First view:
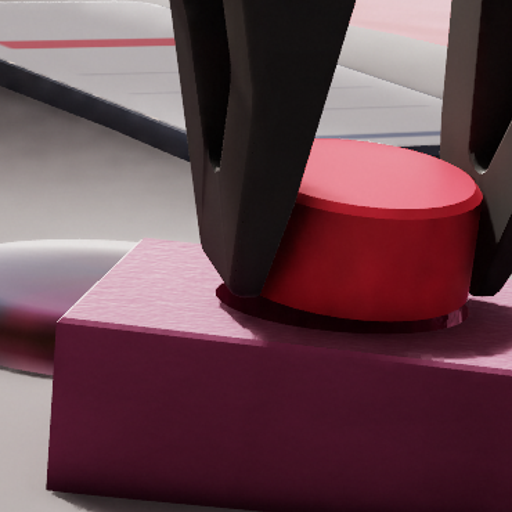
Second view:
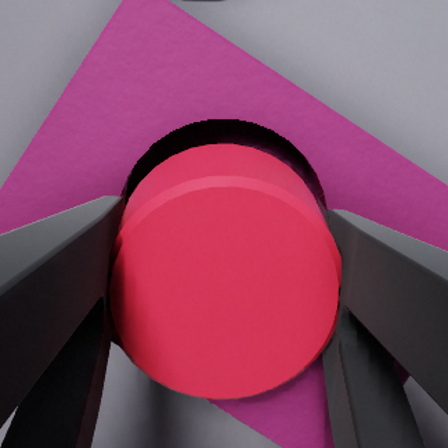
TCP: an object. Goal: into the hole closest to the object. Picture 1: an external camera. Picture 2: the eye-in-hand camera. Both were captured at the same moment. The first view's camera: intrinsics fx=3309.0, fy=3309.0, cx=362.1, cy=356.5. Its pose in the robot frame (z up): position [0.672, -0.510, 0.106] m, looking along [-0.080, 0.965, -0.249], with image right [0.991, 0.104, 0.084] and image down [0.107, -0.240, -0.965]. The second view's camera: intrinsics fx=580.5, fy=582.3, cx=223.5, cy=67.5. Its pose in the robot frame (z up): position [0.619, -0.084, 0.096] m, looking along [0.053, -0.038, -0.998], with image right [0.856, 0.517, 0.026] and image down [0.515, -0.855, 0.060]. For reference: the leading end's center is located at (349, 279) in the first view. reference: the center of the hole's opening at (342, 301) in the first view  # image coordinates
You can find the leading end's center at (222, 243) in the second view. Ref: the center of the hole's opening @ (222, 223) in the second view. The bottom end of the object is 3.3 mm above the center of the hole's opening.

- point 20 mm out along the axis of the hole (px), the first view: (355, 145)
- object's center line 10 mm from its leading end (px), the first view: (359, 203)
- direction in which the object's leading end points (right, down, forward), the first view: [-0.13, 0.93, 0.34]
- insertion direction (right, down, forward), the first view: [-0.08, 0.96, 0.25]
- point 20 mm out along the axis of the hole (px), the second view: (227, 279)
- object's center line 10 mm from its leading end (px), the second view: (223, 278)
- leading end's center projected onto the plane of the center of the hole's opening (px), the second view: (221, 235)
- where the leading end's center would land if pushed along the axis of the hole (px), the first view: (347, 304)
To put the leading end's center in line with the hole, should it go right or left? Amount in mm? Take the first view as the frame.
left, 0.6 mm
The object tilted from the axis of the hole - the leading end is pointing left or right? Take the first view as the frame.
left
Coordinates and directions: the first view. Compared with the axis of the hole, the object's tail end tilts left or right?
right
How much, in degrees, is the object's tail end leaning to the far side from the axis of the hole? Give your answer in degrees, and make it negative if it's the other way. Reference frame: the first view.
-5
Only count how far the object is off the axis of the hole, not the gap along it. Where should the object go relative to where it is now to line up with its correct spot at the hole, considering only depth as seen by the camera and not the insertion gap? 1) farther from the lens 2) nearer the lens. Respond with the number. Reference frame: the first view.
1
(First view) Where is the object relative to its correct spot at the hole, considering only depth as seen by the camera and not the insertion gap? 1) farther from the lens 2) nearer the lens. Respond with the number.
2
